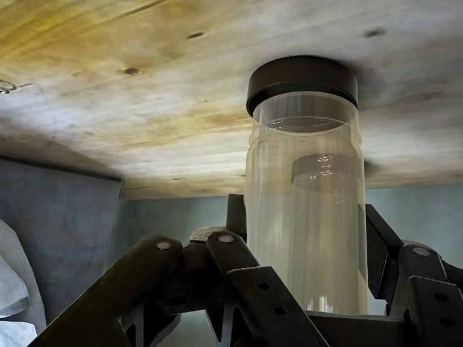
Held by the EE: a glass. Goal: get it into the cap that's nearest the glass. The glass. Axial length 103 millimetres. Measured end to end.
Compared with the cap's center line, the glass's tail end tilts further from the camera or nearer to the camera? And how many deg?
0°
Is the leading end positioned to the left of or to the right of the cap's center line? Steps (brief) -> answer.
Leading end at [304, 117], cap at [300, 110]
Gap along the axis ≈ 6.1 mm
Pushed straight in, it lands at [304, 104]
Its miss has a component of 4.4 px to the right
Scale that way ≈ 2.28 px/mm
Offset = 4.4 / 2.28 = 1.9 mm
=> Right
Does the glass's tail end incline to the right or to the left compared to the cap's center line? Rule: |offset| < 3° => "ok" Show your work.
Leading end at [304, 117]
50 mm back along its center line: [302, 231]
If it were straight, that would be at [298, 231]
The difference has a component of 3.6 px to the right
At about 2.58 px/mm, that's 3.6 / 2.58 = 1.4 mm
Its tail end leans asin(1.4 / 50) = 2° that way, so its leading end points to the left
=> ok
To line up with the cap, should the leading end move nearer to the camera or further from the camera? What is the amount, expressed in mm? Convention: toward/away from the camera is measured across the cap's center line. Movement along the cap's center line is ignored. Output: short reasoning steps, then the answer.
Leading end at [304, 117], cap at [300, 110]
Gap along the axis ≈ 6.1 mm
Pushed straight in, it lands at [304, 104]
Its miss has a component of 5.7 px nearer to the camera
Scale that way ≈ 1.07 px/mm
Offset = 5.7 / 1.07 = 5.3 mm
=> 5.3 mm further
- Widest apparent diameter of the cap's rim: 106 px
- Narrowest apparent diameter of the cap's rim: 49 px
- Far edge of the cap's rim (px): [299, 132]
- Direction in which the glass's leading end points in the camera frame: [0.07, -0.95, 0.31]
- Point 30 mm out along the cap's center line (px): [296, 173]
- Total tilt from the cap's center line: 2°
